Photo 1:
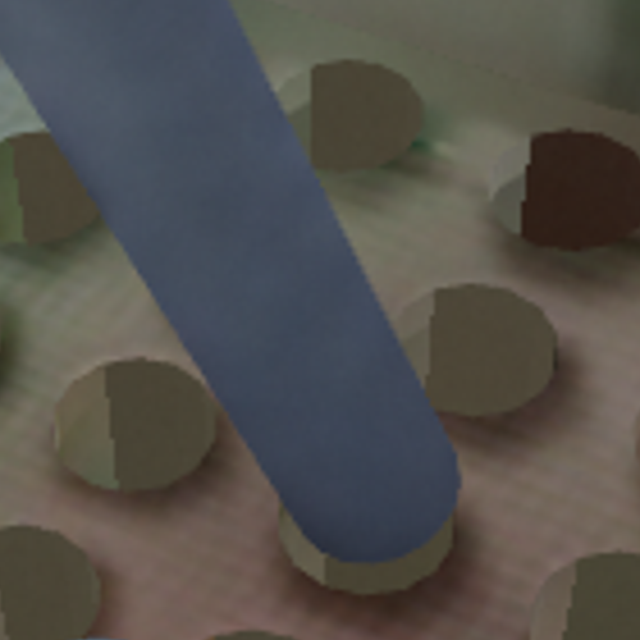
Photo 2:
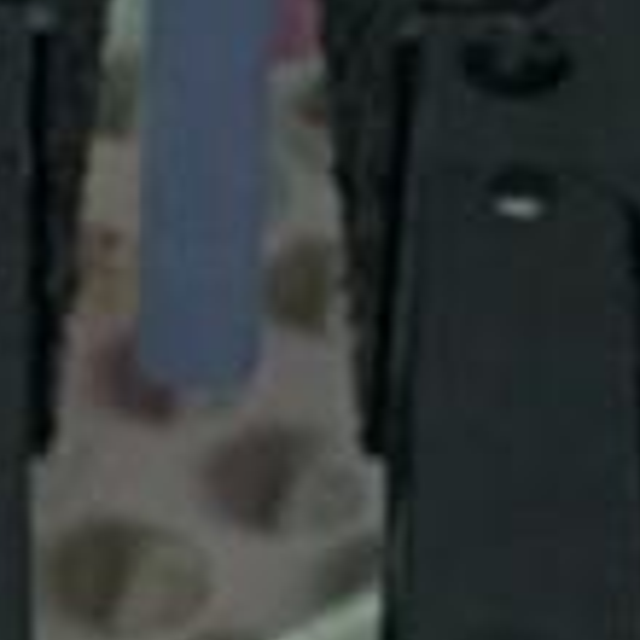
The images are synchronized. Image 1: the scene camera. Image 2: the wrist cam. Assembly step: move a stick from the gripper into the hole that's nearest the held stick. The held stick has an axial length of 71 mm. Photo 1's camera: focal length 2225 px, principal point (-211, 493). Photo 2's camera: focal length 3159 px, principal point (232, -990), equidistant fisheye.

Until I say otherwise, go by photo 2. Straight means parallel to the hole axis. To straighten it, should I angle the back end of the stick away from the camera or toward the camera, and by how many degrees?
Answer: Toward the camera, 17 degrees
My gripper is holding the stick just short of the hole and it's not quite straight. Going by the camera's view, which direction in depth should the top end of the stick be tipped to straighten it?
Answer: Toward the camera
